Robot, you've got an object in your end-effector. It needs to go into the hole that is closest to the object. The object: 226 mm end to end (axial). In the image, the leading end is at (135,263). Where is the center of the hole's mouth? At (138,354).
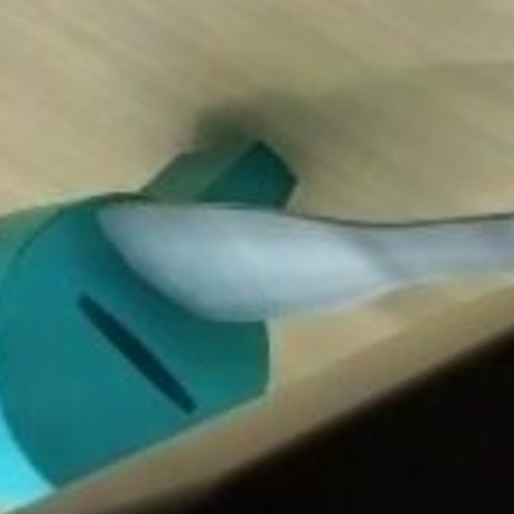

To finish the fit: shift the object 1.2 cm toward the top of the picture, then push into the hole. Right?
Not yet. That move goes the wrong way. Swing the object's back end 2° toward the top of the picture and 3° to the far side, pivoting on its leading end. Shift the object 1.2 cm toward the bottom of the picture. Then push it straight in.
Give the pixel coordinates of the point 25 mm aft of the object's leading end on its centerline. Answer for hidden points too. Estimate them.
(232,256)
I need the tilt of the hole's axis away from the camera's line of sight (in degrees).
32
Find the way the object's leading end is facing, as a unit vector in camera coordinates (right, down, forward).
[-0.65, 0.03, 0.76]
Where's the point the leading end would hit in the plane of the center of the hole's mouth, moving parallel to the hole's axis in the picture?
(127,264)
